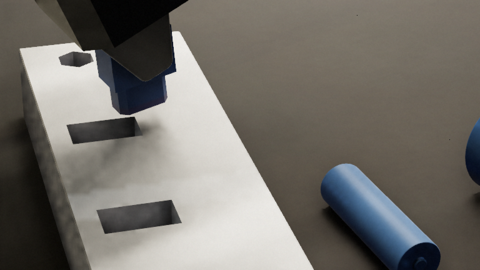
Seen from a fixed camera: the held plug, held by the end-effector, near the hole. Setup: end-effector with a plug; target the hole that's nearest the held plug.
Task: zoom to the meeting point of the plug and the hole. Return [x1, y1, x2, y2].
[0, 0, 240, 240]
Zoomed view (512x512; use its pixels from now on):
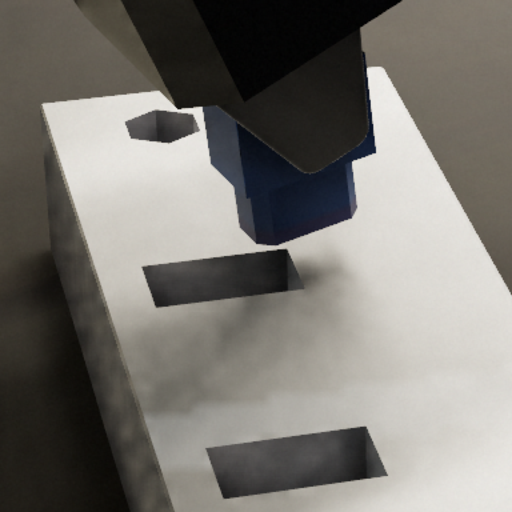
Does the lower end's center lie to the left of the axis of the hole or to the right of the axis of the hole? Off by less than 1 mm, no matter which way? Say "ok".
Right
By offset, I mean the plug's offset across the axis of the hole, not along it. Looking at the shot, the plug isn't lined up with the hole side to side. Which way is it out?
Right
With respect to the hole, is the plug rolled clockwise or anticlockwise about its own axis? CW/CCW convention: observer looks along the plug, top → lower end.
Anticlockwise
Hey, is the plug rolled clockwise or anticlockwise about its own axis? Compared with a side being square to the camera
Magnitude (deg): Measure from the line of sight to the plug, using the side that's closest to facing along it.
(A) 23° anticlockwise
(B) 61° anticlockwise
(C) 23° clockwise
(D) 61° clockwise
A
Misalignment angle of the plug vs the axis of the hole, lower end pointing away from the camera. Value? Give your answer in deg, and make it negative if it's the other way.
4
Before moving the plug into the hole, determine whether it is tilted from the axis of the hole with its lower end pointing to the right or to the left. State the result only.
Right
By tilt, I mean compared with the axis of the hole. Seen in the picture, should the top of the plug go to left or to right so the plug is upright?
right
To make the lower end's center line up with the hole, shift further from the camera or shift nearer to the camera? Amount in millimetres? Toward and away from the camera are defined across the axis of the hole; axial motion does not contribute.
Nearer, 5 mm
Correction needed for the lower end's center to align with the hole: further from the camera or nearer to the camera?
Nearer
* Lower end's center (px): (301, 220)
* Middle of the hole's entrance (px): (222, 277)
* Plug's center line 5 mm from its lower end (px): (297, 191)
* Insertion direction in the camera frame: [0.00, 0.88, 0.48]
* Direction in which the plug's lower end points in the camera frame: [0.07, 0.83, 0.55]
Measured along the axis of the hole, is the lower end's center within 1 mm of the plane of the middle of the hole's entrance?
No
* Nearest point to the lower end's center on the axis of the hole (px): (220, 239)
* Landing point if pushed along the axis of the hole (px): (302, 257)
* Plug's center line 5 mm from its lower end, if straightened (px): (300, 189)
